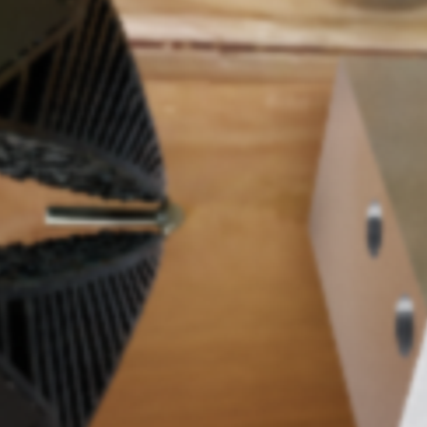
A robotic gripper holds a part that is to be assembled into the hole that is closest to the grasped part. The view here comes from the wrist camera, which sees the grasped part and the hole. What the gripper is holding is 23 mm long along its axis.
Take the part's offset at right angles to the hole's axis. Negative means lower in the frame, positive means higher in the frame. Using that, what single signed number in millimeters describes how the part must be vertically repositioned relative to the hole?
-2 mm
